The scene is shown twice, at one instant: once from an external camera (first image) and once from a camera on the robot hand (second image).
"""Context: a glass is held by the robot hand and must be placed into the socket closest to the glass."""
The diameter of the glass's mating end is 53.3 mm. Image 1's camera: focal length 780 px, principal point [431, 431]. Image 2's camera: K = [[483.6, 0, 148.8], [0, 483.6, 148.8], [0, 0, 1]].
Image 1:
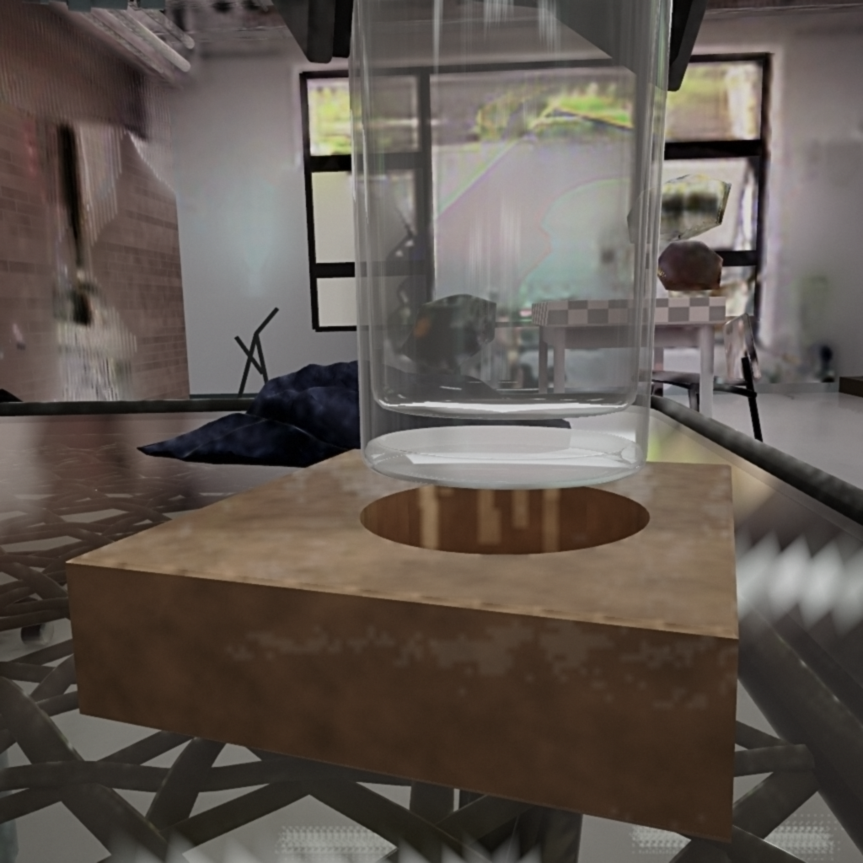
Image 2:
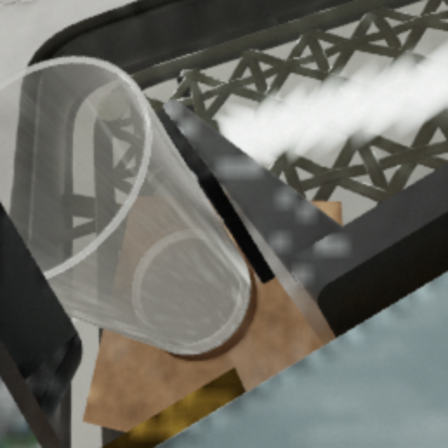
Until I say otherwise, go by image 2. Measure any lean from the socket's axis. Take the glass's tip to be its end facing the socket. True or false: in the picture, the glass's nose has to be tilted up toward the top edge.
False
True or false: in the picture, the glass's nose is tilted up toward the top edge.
True
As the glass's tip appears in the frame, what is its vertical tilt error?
Tip tilted up
